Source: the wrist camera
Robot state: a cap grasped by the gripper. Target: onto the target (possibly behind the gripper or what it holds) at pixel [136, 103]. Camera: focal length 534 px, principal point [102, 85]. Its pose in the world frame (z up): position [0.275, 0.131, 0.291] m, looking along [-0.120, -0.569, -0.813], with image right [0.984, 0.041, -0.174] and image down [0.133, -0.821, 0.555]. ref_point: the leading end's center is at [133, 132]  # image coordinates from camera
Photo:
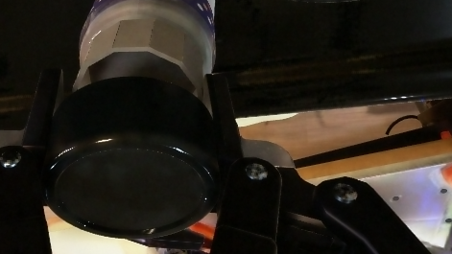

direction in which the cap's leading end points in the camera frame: [0.07, -0.70, 0.71]
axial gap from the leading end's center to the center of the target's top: 13 mm
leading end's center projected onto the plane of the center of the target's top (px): [138, 105]

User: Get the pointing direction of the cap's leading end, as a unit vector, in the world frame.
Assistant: [-0.11, 0.17, -0.98]

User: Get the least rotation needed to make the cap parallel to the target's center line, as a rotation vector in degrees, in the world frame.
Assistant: [-10, -6, 0]

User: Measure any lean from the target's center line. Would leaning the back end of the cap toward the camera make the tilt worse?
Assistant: No

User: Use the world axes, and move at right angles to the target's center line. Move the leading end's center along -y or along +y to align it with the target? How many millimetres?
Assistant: 0 mm

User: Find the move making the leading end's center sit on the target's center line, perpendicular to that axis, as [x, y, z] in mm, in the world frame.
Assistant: [-0.6, 0.5, 0.0]

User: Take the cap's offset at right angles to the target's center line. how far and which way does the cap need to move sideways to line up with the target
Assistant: 1 mm left

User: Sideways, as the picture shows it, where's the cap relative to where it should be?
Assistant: Too far right

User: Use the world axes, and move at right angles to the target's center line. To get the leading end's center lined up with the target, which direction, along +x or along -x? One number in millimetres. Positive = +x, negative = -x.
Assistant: -1

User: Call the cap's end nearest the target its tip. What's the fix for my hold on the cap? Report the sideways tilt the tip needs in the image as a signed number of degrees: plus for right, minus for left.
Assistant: 7°
